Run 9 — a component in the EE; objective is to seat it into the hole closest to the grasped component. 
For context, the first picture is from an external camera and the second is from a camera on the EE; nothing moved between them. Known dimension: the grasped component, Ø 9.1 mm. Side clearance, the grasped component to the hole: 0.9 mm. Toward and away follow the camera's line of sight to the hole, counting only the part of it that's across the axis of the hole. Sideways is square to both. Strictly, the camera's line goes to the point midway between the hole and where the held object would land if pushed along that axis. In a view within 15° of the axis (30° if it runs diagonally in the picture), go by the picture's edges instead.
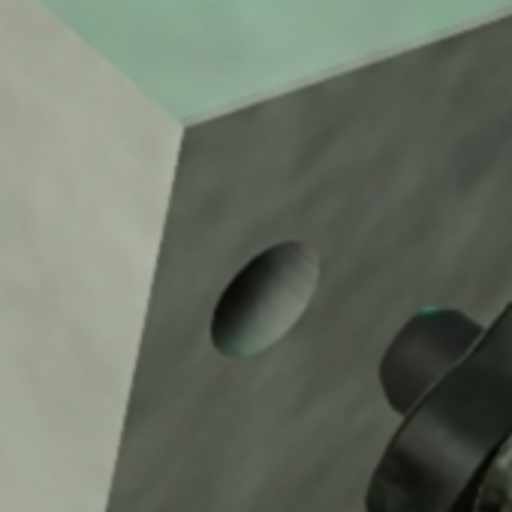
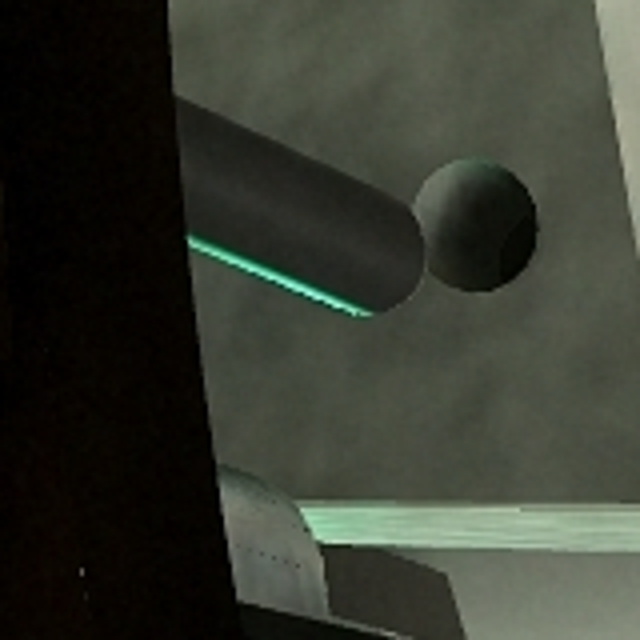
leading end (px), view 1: (407, 345)
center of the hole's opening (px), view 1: (265, 299)
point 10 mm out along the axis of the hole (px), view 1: (347, 371)
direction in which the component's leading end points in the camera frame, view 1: [-0.76, -0.54, 0.37]
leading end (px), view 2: (390, 260)
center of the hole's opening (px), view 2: (472, 224)
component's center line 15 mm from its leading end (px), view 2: (250, 200)
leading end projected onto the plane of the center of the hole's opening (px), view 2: (478, 300)
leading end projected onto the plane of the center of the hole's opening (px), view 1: (281, 236)
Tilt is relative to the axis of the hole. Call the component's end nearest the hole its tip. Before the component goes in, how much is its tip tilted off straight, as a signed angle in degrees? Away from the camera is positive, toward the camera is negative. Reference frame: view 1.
-12°
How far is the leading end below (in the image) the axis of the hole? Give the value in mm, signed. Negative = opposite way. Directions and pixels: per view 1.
-4.5
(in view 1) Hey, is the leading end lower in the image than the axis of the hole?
no
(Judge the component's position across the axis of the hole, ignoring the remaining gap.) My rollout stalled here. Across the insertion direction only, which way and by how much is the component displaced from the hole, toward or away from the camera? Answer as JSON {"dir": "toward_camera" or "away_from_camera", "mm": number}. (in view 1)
{"dir": "toward_camera", "mm": 4.1}
